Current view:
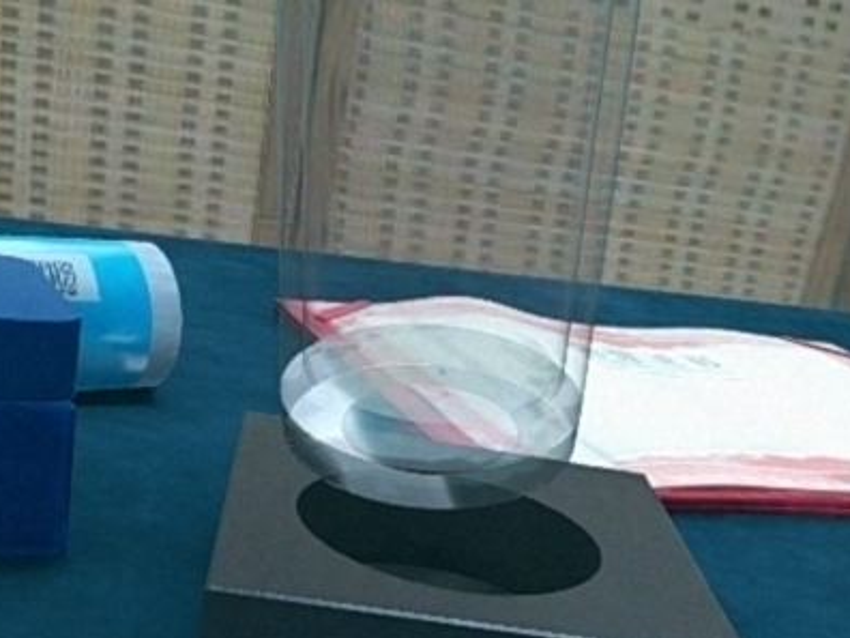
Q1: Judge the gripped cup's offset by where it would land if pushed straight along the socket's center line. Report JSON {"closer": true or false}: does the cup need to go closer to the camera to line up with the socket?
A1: {"closer": true}
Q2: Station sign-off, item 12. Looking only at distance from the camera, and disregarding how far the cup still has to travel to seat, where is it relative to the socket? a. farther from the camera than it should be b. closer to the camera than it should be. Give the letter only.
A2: a
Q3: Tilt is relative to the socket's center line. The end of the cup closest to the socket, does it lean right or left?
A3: It leans right.
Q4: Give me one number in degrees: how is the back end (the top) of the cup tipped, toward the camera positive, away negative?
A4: +13°
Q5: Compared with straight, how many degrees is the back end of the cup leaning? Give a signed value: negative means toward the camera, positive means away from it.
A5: -13°
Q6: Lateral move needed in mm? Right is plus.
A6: 8.9 mm
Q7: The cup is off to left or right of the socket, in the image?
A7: Left
